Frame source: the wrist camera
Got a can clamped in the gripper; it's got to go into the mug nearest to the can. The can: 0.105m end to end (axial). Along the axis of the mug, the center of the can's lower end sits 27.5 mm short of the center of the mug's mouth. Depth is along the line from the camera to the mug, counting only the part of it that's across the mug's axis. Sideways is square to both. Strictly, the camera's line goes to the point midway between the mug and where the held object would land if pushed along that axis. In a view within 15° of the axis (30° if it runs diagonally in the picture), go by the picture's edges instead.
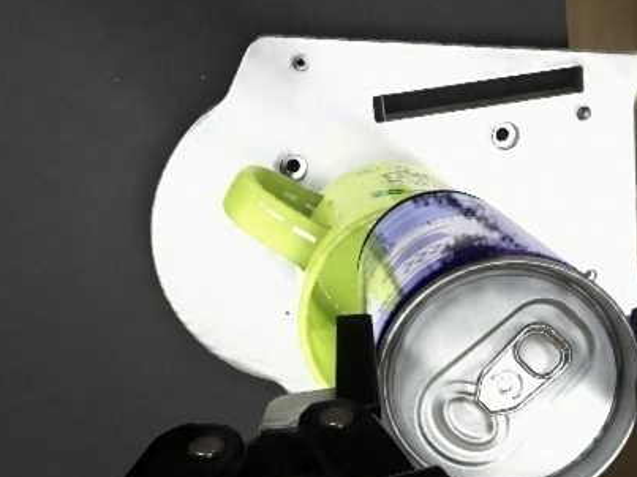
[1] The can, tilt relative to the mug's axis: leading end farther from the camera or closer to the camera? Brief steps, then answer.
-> Leading end at (440, 273)
50 mm back along its center line: (465, 315)
If it were straight, that would be at (475, 328)
The difference has a component of 16.2 px closer to the camera
At about 3.62 px/mm, that's 16.2 / 3.62 = 4.5 mm
Its back end leans asin(4.5 / 50) = 5° that way, so its leading end points farther from the camera
So: farther
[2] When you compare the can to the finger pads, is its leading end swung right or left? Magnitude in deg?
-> 0°
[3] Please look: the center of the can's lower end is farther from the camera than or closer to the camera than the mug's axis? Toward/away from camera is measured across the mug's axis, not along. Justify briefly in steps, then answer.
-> Leading end at (440, 273), mug at (420, 322)
Gap along the axis ≈ 27.5 mm
Pushed straight in, it lands at (425, 250)
Its miss has a component of 61.2 px closer to the camera
Scale that way ≈ 2.71 px/mm
Offset = 61.2 / 2.71 = 22.6 mm
So: closer
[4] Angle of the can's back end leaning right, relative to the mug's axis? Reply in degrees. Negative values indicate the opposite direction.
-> -1
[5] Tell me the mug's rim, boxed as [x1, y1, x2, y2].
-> [306, 211, 531, 424]
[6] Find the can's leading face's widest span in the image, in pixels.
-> 168
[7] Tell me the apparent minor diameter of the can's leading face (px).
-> 161
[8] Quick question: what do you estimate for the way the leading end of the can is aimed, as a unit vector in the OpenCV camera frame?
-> [-0.02, -0.26, 0.97]
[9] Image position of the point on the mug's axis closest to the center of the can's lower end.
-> (433, 351)
